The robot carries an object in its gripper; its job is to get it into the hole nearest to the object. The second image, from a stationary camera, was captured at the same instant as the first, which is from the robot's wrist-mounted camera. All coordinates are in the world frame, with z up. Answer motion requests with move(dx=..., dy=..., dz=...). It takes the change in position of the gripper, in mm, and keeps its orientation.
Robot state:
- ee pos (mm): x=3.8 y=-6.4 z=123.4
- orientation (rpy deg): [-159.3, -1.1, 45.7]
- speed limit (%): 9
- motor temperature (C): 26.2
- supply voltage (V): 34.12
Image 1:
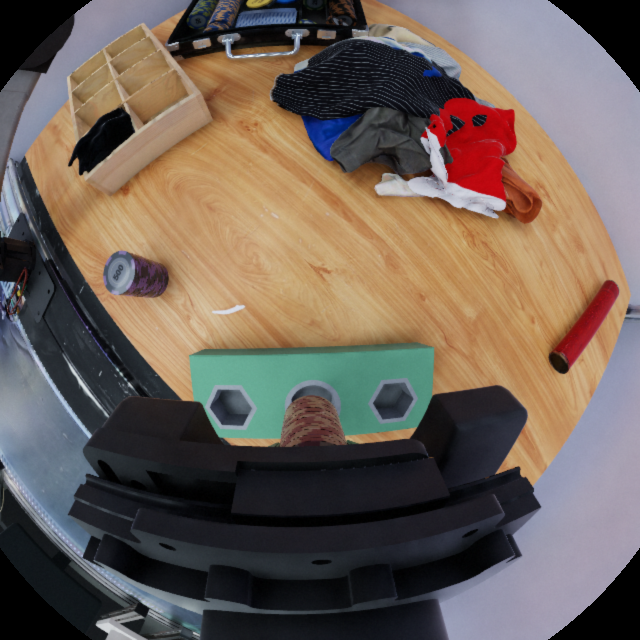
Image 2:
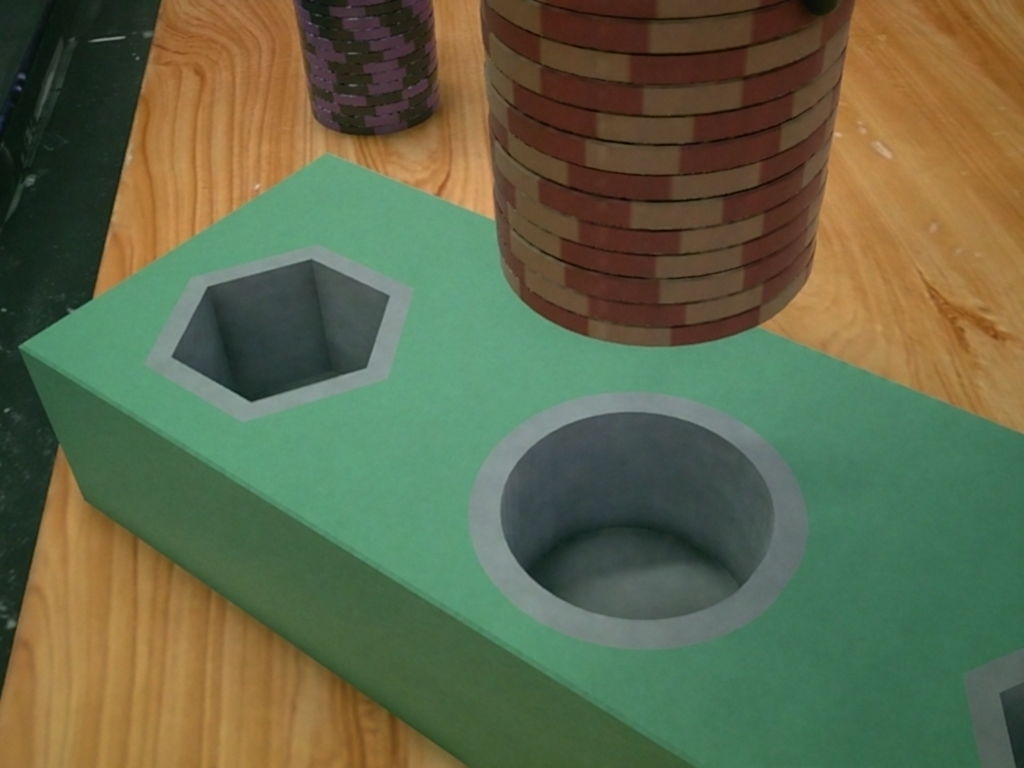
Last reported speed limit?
9%
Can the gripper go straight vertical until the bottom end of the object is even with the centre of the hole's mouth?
move(dx=0.0, dy=0.0, dz=-42.5)
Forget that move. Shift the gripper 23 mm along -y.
move(dx=0.0, dy=-23.0, dz=0.0)
